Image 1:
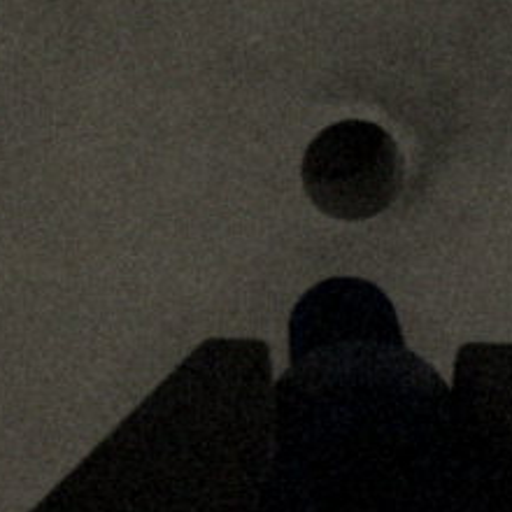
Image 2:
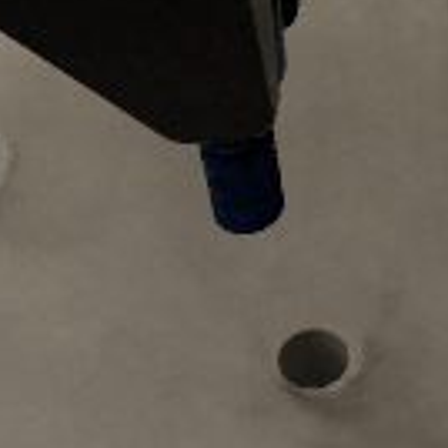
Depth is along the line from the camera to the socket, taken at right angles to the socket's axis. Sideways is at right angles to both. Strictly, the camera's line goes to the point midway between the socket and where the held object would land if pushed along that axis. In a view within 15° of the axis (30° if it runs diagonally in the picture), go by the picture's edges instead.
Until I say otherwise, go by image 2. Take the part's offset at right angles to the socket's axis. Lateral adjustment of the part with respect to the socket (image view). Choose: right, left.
Right
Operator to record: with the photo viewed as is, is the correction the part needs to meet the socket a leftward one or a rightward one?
Rightward
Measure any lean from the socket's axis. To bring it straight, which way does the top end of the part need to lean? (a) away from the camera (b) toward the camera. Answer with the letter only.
b
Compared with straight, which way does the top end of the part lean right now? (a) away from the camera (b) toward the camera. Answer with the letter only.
a
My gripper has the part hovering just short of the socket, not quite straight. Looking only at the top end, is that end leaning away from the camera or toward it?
Away from the camera.
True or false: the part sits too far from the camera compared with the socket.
True
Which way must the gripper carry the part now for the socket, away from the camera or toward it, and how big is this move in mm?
Toward the camera, 4.9 mm.
